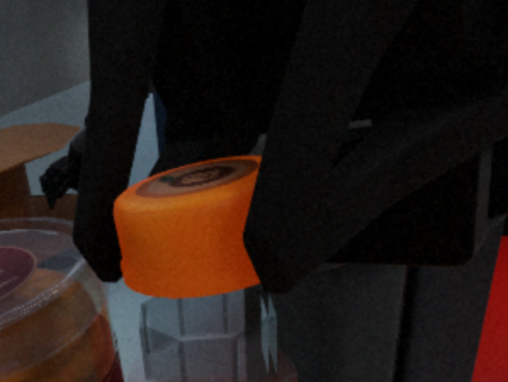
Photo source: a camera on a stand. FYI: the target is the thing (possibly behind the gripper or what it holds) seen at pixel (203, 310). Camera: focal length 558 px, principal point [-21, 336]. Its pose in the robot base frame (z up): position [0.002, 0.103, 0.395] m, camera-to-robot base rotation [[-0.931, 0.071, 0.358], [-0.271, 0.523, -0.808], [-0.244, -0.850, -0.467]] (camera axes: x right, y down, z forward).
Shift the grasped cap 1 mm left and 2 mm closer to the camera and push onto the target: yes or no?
No. Swing the grasped cap's tail end 4° right and 3° closer to the camera, pivoting on its leading end. Then make that move, and push it straight on.
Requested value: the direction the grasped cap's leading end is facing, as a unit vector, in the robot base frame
[-0.07, 0.06, -1.00]
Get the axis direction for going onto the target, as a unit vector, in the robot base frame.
[0.00, 0.00, -1.00]
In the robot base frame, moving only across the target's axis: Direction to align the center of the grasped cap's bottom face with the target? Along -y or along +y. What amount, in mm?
2 mm +y
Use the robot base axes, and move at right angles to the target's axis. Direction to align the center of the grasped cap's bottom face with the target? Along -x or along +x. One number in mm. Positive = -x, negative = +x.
-1
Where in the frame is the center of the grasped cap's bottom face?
[206, 261]
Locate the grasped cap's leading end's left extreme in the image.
[123, 275]
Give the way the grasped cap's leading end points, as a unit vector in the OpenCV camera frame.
[0.29, 0.87, 0.39]
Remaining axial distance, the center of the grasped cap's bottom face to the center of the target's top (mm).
9 mm
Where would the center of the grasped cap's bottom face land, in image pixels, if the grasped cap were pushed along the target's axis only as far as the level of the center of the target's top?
[209, 304]
